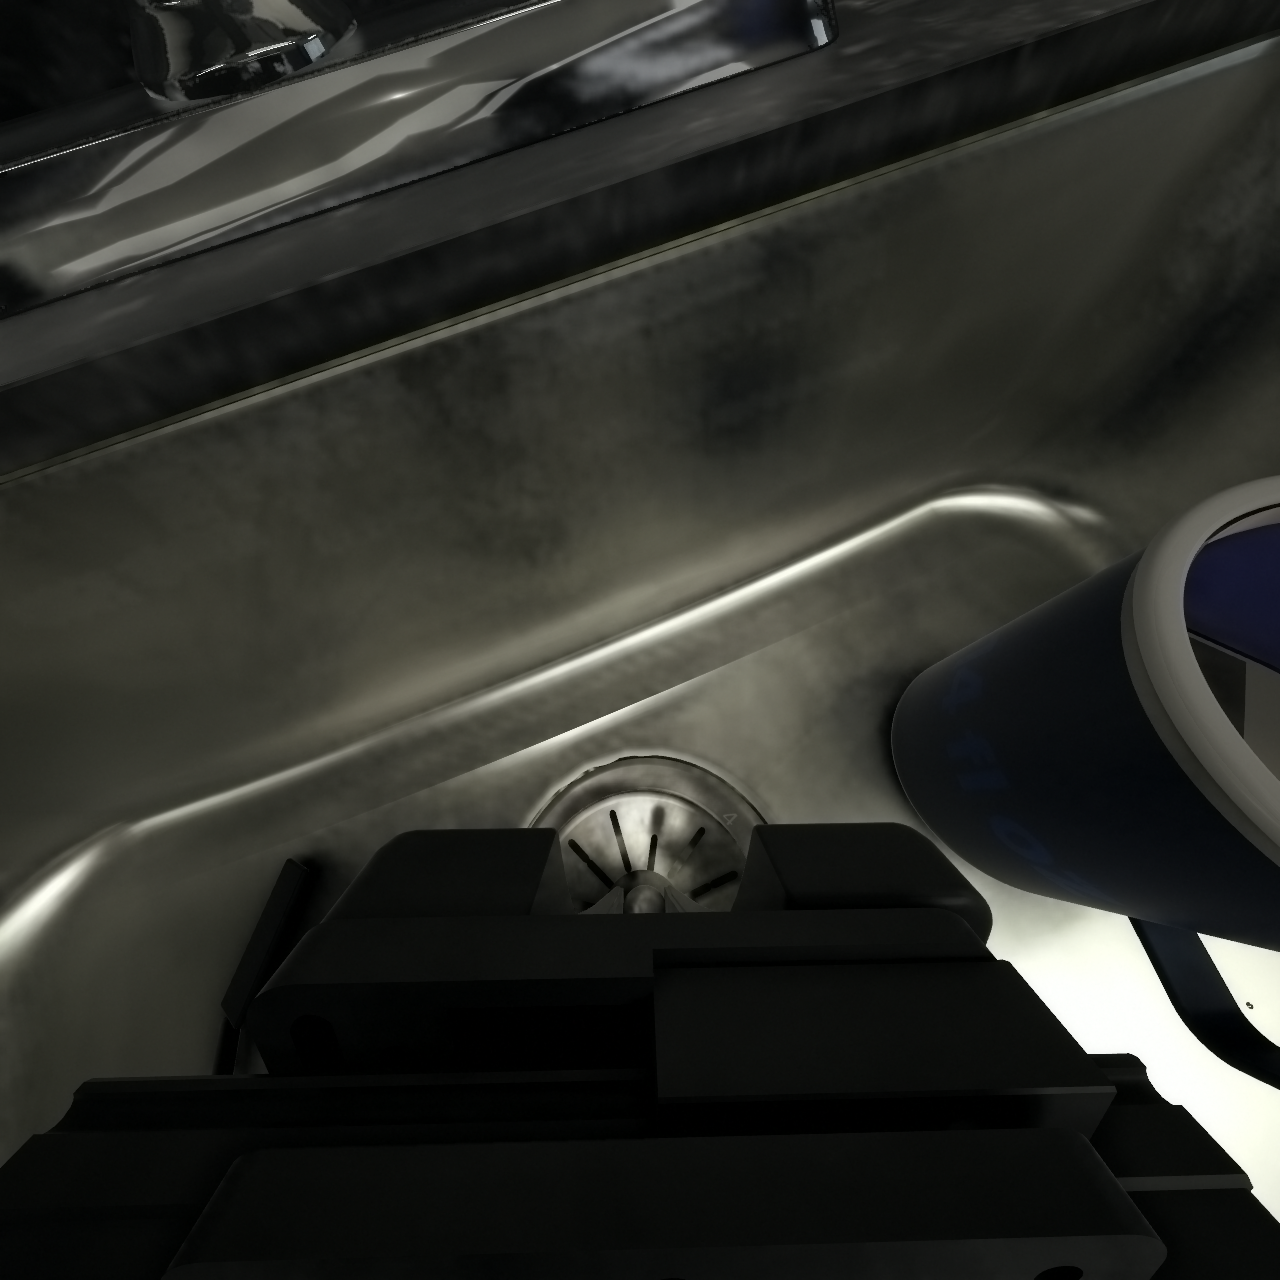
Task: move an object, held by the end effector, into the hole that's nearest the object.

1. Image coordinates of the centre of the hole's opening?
[645, 912]
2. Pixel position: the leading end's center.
[642, 917]
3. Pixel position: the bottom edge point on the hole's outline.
[646, 1139]
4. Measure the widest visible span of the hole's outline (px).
387 px
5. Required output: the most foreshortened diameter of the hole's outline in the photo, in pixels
316 px
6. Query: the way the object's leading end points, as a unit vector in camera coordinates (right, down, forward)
[-0.03, 0.61, 0.79]
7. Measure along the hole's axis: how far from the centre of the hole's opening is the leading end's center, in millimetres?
Can't tell exactly when looking along the axis: roughly 0 to 13 mm. A side view would settle it.
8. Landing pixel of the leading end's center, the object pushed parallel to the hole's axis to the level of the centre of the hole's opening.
[644, 913]
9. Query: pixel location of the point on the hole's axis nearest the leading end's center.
[643, 916]
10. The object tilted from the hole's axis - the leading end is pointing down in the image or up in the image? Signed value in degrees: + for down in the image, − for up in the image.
+13.2
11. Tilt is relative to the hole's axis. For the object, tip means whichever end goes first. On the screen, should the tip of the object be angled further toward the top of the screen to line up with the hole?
Yes
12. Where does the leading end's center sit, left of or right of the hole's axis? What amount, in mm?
left, 0.5 mm
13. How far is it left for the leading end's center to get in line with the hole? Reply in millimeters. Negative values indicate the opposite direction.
-0.5
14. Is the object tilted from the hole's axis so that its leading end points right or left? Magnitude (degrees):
left, 8.2 degrees
